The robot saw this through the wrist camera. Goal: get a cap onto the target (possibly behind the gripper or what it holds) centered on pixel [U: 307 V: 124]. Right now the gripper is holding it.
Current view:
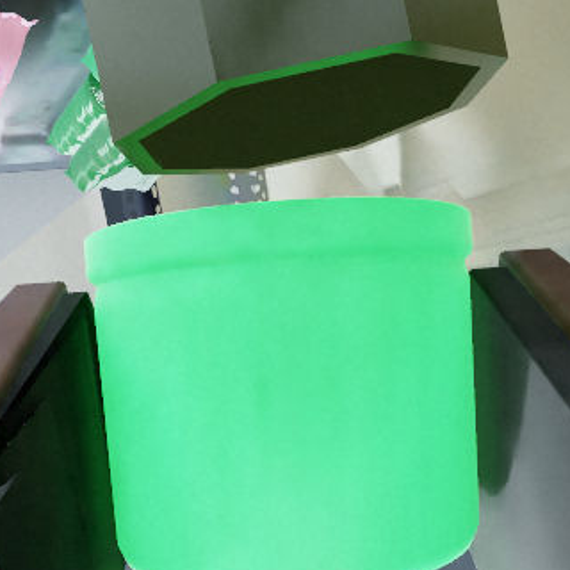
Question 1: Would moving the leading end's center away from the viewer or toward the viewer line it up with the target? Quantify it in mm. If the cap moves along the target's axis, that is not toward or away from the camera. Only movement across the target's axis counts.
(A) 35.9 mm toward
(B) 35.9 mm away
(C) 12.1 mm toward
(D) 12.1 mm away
C
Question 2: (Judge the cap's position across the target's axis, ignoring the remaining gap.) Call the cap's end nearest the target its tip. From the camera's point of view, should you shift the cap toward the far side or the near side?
The near side
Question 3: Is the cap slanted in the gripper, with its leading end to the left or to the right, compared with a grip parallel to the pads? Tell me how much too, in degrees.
0 degrees
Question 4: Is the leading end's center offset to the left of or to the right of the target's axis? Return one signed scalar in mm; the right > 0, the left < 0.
-3.7
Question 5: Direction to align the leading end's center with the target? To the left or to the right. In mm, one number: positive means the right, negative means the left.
+3.7
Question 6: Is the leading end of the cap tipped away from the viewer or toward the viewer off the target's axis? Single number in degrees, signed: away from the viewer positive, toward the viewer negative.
+1
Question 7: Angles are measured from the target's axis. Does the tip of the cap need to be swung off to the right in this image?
No.
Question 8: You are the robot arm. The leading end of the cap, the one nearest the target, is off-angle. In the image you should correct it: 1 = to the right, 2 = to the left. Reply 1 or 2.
2
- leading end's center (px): (276, 230)
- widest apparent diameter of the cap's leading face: 388 px
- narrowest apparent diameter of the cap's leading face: 51 px
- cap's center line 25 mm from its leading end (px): (297, 539)
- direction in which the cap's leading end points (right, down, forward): [-0.07, -1.00, -0.02]
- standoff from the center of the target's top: 4.9 mm
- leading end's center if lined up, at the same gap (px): (323, 199)
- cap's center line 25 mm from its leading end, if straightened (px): (338, 532)
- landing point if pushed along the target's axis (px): (263, 171)
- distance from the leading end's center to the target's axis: 12.7 mm
